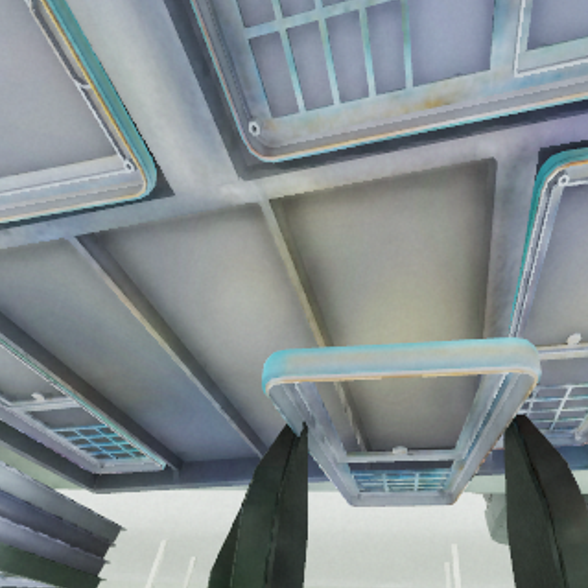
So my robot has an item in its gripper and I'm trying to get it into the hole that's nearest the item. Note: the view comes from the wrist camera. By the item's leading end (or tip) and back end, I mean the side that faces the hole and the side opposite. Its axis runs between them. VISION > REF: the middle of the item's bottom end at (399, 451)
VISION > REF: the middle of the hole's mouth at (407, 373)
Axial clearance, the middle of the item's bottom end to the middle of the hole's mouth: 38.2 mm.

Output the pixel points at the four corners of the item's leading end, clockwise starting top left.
(258, 346), (543, 331), (453, 490), (350, 492)
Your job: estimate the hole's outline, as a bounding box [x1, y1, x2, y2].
[266, 148, 500, 462]
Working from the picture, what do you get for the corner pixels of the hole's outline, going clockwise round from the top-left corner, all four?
(266, 199), (500, 148), (474, 455), (369, 462)
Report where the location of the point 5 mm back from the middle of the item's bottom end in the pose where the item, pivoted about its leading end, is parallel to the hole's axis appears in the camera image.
(399, 462)
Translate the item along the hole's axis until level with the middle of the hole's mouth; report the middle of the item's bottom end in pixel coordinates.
(399, 373)
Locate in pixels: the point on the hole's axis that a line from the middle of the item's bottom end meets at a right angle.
(408, 450)
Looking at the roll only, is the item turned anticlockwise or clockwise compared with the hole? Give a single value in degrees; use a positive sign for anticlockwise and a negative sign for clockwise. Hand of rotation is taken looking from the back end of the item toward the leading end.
-6
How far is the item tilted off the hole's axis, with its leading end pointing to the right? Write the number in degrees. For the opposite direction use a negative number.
-1
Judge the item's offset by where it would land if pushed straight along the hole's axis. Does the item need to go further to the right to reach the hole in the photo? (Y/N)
Y
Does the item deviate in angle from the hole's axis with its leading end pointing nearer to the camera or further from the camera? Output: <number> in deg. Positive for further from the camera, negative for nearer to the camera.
-13
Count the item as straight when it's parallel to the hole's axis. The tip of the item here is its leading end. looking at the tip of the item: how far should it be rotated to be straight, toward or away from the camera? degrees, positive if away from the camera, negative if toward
+13°
